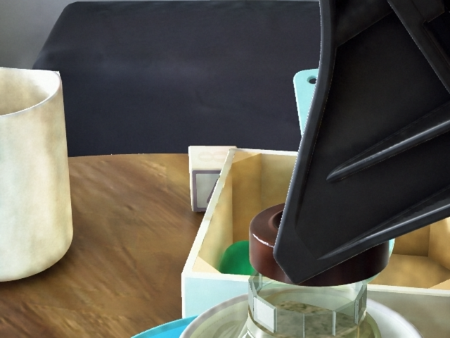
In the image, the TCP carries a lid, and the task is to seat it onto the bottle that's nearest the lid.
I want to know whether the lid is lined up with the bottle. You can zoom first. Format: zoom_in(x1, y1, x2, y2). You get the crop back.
zoom_in(200, 88, 450, 338)
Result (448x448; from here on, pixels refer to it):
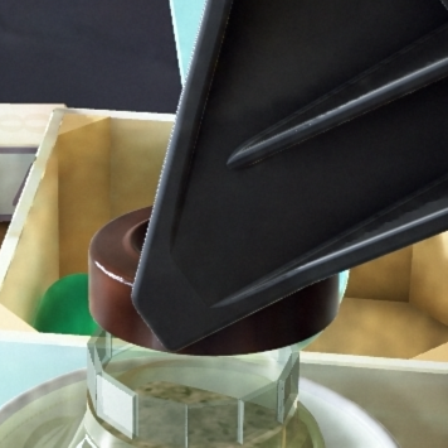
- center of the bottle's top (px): [193, 347]
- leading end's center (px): [213, 304]
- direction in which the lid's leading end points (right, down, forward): [0.03, 0.94, 0.34]
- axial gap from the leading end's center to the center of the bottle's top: 12 mm
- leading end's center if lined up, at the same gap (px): [193, 292]
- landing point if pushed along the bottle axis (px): [212, 359]

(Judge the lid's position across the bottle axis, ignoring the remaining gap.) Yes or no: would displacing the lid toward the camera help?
No

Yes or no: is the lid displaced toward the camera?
Yes

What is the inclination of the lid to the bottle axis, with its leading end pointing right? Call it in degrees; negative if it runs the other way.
+1

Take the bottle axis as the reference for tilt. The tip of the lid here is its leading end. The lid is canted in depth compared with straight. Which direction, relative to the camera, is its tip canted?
Toward the camera

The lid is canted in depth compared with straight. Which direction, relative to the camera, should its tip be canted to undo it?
Away from the camera
